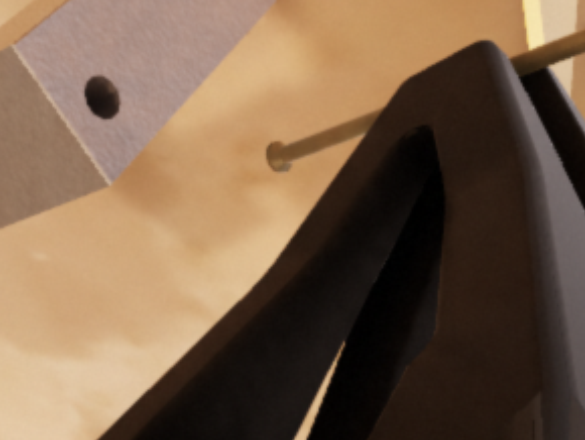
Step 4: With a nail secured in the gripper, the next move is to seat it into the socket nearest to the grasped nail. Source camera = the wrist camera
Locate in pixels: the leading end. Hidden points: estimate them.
(275, 158)

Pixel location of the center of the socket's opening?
(102, 97)

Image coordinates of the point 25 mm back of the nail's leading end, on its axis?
(397, 112)

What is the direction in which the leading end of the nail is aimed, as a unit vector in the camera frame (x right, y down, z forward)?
[-0.64, 0.36, 0.68]

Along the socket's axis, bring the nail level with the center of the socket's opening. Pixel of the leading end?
(173, 195)

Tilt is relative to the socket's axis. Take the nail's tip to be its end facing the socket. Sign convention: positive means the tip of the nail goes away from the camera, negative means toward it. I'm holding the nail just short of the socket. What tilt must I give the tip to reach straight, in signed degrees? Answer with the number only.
-8

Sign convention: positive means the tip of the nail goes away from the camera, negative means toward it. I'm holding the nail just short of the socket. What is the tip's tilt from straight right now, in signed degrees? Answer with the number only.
8

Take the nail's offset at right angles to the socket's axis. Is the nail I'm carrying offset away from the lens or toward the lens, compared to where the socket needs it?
It's offset away from the lens.

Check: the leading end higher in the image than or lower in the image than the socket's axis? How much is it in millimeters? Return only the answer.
18.4 mm lower

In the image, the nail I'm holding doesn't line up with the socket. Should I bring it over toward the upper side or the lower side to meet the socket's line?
upper

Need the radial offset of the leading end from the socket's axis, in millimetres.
19.6
